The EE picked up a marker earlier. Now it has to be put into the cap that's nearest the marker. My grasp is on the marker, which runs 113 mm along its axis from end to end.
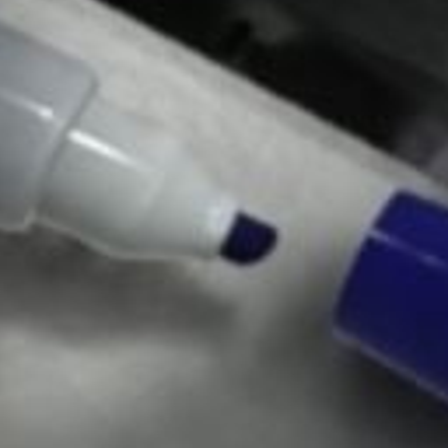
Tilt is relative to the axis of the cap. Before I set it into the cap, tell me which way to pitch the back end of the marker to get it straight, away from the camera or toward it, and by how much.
Away from the camera by 16.0°
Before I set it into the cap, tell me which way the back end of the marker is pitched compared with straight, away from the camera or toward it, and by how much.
Toward the camera by 16.0°
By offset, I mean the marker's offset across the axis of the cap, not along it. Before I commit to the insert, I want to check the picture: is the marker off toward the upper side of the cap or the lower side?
It's off toward the lower side in the picture.
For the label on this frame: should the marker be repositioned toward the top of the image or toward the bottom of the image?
Top
